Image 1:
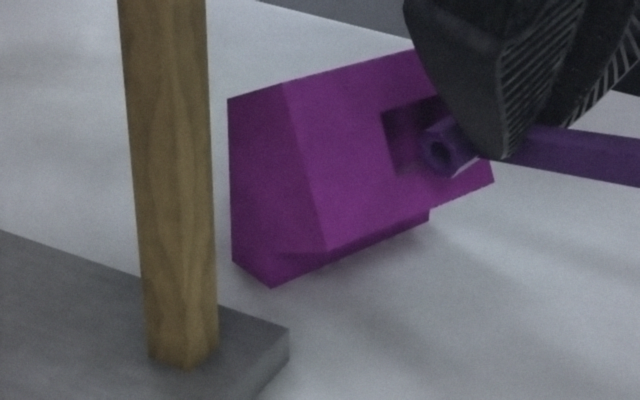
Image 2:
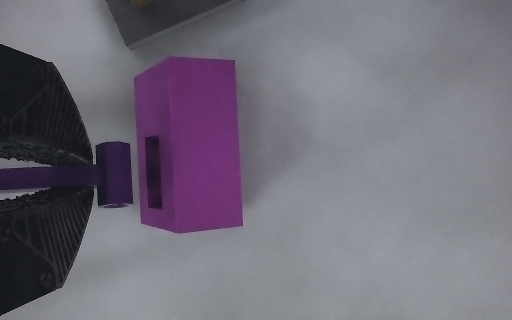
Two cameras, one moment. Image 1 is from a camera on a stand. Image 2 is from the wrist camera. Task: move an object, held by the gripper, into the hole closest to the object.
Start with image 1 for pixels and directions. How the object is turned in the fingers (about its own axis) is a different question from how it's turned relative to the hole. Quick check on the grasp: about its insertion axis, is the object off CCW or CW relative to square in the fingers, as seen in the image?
CCW
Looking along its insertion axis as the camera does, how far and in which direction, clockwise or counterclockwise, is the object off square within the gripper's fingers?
It's 11° counterclockwise off square in the fingers.
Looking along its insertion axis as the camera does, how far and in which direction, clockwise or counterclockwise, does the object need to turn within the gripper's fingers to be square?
It needs to turn 11° clockwise in the fingers.
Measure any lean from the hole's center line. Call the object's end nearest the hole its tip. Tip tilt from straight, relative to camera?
2° toward the camera.
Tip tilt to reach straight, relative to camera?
2° away from the camera.
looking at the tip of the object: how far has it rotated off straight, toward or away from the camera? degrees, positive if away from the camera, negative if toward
-2°
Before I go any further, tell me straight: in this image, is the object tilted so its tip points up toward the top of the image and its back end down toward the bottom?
Yes
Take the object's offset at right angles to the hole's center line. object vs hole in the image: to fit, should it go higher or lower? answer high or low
high
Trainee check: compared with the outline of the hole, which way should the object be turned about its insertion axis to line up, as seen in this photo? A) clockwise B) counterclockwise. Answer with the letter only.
A
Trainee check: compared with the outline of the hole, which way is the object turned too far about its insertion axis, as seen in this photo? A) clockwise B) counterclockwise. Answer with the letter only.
B
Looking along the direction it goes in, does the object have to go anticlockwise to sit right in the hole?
No
